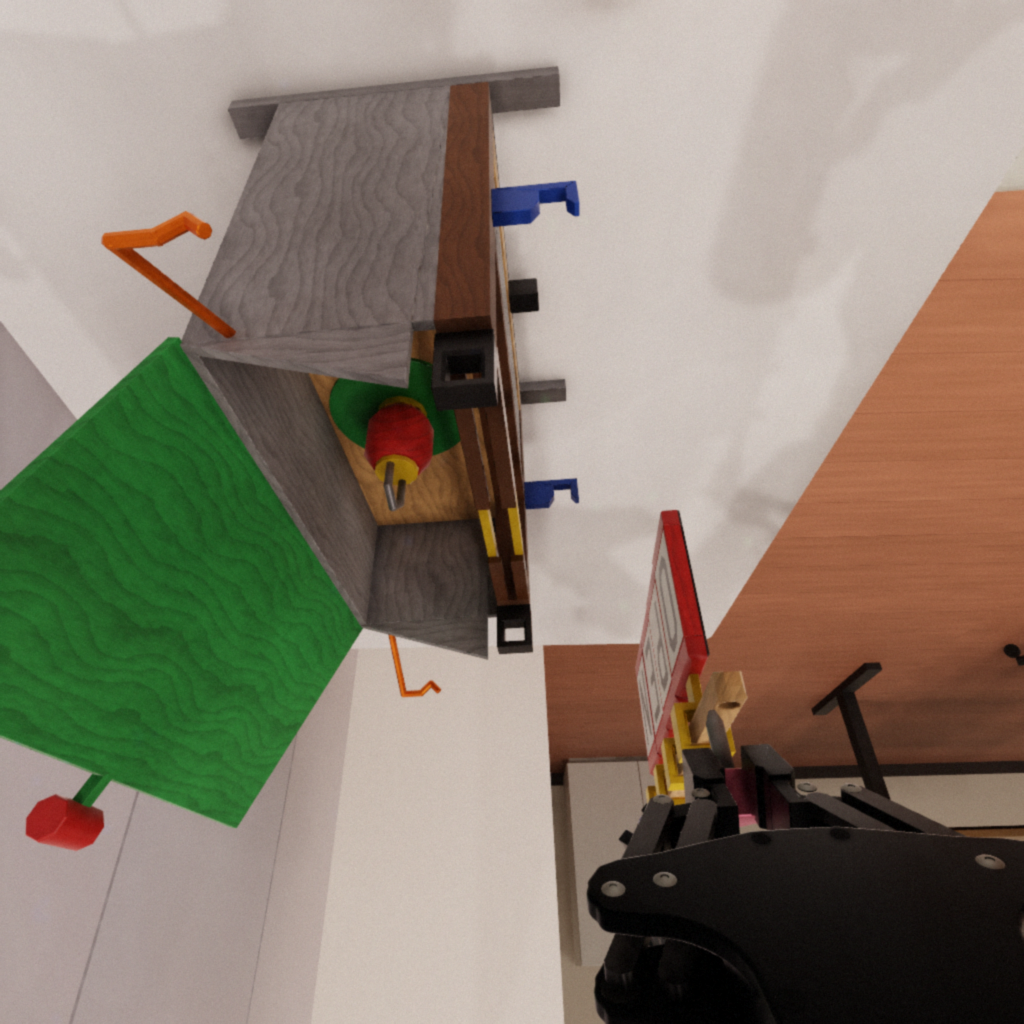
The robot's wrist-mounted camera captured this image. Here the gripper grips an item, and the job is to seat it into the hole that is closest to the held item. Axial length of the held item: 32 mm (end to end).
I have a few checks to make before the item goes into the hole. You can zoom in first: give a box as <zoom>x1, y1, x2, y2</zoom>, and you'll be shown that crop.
<zoom>640, 650, 800, 810</zoom>
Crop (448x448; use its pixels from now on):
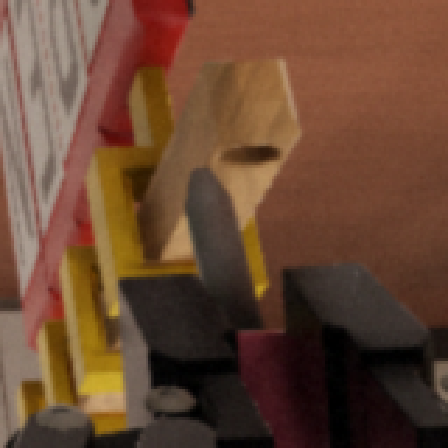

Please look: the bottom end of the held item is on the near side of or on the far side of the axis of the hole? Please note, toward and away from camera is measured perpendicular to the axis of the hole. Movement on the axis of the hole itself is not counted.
Near side

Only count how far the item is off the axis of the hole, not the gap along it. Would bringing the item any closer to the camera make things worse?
Yes

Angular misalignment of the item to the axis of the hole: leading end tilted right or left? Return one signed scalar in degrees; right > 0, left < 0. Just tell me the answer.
-2

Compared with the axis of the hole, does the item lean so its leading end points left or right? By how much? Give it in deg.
Left, 2 degrees

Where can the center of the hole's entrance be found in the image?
[249, 155]

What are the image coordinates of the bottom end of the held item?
[200, 169]

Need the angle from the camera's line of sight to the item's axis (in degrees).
70 degrees

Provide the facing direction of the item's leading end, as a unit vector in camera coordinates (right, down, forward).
[-0.04, -0.78, 0.62]

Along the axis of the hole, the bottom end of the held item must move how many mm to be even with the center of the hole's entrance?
2 mm

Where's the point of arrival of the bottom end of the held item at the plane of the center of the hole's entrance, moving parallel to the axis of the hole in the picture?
[196, 149]
